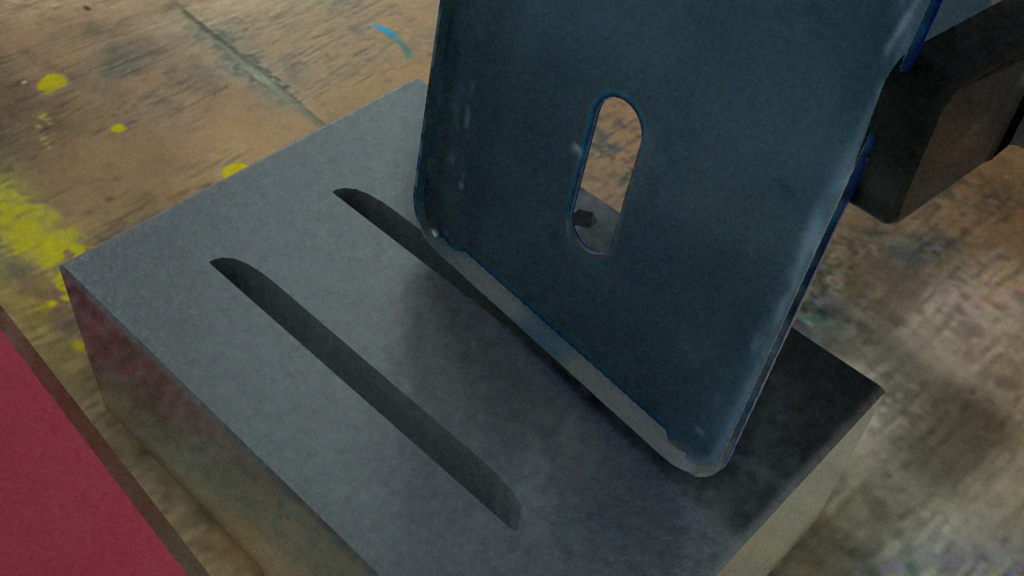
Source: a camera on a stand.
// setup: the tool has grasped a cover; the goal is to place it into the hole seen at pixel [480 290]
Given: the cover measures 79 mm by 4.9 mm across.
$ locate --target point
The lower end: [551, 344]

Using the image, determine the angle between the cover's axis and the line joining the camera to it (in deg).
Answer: 48 degrees
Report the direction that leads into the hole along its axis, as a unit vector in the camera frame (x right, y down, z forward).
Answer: [-0.08, 0.68, 0.73]
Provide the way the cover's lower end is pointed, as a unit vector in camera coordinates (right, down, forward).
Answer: [-0.17, 0.75, 0.64]
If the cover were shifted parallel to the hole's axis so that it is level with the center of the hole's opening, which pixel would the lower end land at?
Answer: [549, 357]
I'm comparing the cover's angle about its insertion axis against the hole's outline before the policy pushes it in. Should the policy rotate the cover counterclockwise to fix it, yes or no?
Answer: Yes.
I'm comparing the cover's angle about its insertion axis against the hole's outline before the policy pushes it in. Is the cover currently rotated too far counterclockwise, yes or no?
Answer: No.
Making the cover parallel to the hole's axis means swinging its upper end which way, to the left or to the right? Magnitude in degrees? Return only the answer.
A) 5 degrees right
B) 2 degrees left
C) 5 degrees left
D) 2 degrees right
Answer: C
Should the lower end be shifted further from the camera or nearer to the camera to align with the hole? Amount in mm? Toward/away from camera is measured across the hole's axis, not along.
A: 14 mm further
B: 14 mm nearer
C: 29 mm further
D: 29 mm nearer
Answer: A
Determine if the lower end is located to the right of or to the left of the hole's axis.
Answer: right
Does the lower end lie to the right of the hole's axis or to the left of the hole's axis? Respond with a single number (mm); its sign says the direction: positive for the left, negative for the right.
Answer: -14
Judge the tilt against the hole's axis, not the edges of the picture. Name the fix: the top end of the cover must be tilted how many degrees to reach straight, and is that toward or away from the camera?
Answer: 7 degrees toward the camera
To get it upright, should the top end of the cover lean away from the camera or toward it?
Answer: toward
